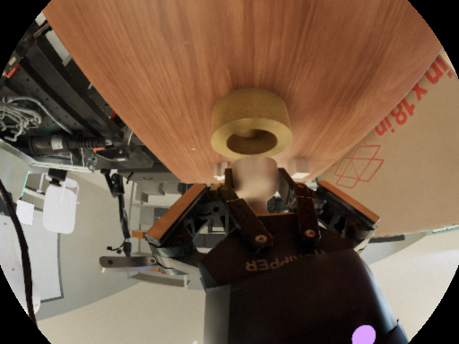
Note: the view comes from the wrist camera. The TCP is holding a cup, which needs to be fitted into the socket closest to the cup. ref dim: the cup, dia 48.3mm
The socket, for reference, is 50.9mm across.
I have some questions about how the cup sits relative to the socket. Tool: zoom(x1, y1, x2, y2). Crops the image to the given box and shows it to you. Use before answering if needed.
zoom(200, 110, 320, 230)
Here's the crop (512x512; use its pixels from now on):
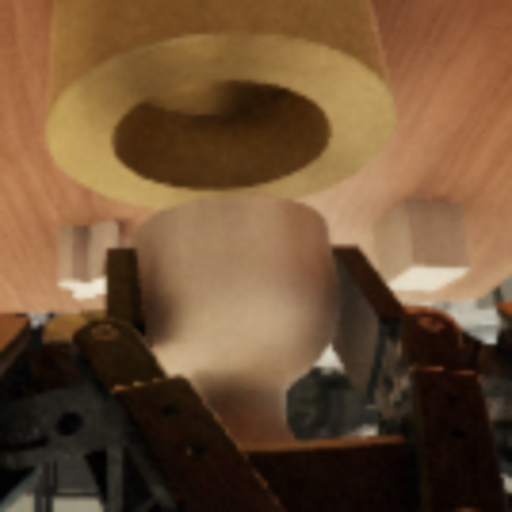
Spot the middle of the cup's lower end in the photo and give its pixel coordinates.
(231, 236)
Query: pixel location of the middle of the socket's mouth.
(222, 142)
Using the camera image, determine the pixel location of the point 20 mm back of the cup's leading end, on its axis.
(236, 317)
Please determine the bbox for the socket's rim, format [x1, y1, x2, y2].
[112, 80, 330, 190]
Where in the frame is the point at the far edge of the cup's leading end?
(232, 268)
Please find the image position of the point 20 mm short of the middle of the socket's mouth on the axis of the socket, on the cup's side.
(227, 222)
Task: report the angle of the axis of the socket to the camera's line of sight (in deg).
60.8
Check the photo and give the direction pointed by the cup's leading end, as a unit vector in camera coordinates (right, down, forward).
[-0.01, -0.94, 0.34]
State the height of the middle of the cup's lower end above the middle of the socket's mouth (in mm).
18.4
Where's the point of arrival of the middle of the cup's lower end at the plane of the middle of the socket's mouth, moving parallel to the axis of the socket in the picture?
(226, 166)
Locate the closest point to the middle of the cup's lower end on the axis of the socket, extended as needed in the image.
(227, 215)
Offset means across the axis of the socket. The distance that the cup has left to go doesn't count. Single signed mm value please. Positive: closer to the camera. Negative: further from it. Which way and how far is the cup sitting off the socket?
-12.4
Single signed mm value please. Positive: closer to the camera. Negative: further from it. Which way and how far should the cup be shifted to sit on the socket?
12.4
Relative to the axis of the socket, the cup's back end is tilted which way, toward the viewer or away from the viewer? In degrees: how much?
0.1° toward
